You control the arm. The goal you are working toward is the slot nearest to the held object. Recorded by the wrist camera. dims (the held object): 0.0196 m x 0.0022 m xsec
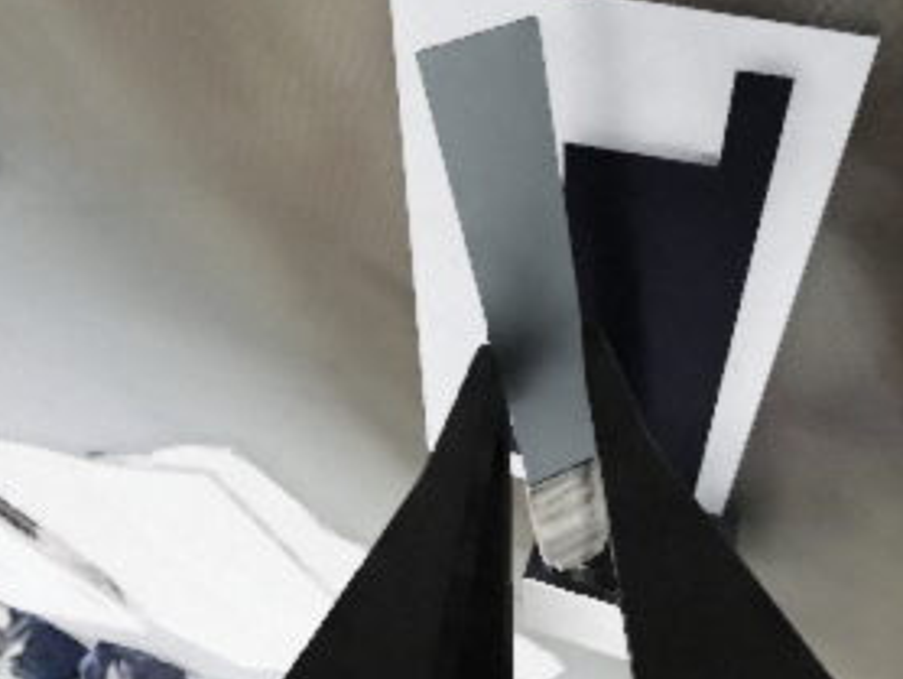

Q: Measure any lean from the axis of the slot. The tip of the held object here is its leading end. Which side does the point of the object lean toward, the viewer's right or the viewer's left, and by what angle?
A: The viewer's right, 7°
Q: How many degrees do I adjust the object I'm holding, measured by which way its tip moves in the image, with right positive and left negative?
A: -7°
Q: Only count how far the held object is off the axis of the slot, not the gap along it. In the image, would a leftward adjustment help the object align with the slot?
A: No
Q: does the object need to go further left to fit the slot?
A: no
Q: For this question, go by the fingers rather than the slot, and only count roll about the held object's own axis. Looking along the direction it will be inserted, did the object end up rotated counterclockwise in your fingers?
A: Yes
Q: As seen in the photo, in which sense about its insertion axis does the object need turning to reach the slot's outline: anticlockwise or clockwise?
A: clockwise
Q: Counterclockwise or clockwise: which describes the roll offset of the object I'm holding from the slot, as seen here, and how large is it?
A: Counterclockwise, 40°.
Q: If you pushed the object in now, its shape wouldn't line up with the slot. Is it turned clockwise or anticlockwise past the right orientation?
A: It's turned anticlockwise past it.
